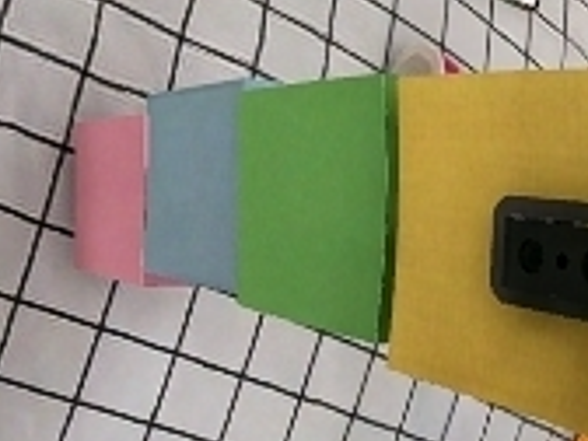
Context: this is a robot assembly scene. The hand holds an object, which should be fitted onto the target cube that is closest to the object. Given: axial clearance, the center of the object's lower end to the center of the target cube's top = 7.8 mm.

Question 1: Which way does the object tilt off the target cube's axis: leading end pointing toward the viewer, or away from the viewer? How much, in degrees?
toward, 5 deg
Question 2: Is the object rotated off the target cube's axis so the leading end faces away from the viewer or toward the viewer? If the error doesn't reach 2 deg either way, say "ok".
toward
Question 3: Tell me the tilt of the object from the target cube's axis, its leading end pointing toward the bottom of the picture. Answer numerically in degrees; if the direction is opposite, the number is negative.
-1
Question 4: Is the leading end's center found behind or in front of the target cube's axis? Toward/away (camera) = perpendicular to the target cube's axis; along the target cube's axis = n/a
in front
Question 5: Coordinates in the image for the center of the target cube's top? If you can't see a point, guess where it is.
(465, 213)
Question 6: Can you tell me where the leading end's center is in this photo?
(470, 224)
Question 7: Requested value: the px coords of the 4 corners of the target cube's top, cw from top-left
(383, 70), (530, 97), (522, 334), (375, 346)
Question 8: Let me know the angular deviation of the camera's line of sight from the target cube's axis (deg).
51 deg
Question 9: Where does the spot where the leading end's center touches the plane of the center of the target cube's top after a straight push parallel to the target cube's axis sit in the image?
(450, 222)
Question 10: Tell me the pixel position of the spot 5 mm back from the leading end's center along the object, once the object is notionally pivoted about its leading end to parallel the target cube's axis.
(483, 226)
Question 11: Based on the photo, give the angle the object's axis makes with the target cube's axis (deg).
5 deg
